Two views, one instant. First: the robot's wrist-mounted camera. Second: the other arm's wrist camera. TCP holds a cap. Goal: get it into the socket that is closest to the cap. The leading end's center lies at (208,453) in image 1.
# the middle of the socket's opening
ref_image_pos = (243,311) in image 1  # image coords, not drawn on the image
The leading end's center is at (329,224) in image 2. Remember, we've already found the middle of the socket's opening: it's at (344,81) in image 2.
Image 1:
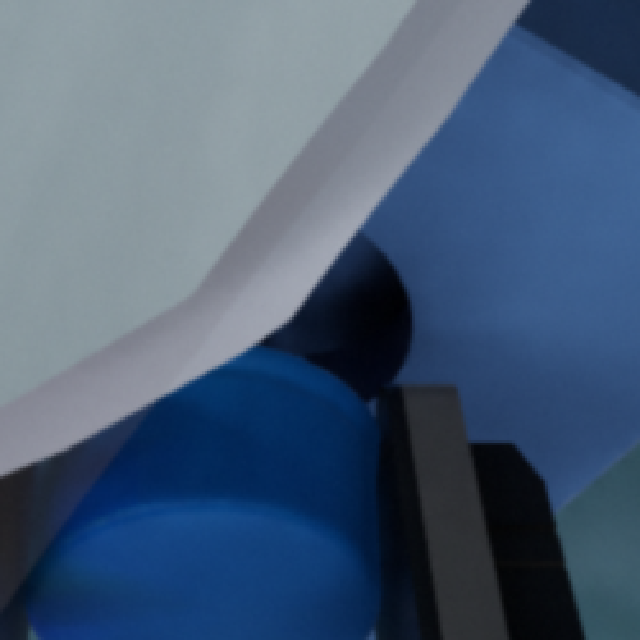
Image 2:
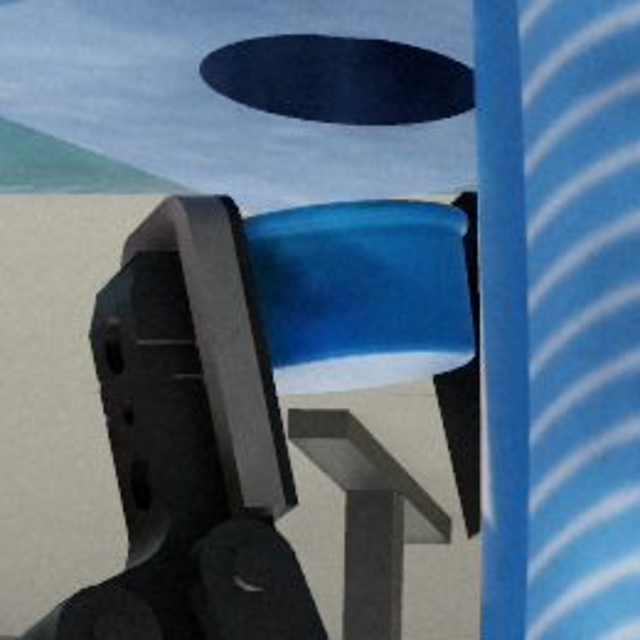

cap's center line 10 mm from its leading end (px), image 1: (205,541)
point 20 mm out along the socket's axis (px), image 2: (340,251)
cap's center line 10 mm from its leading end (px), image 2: (342,309)
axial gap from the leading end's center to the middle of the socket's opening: 16.2 mm
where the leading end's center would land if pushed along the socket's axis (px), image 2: (333,87)
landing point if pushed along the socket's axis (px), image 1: (240,330)
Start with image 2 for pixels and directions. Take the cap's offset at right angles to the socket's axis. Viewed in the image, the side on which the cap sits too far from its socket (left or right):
Left
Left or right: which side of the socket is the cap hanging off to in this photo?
left
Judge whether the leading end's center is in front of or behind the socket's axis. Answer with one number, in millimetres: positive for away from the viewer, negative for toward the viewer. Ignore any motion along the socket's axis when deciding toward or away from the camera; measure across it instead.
2.5
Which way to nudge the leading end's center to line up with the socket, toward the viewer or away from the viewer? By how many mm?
2.5 mm toward
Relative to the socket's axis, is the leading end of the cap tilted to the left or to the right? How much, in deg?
10° left
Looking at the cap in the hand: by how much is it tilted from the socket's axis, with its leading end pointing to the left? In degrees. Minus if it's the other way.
10
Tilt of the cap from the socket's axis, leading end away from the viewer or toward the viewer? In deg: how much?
4° toward
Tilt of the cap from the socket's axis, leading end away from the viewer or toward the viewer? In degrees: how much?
4° toward
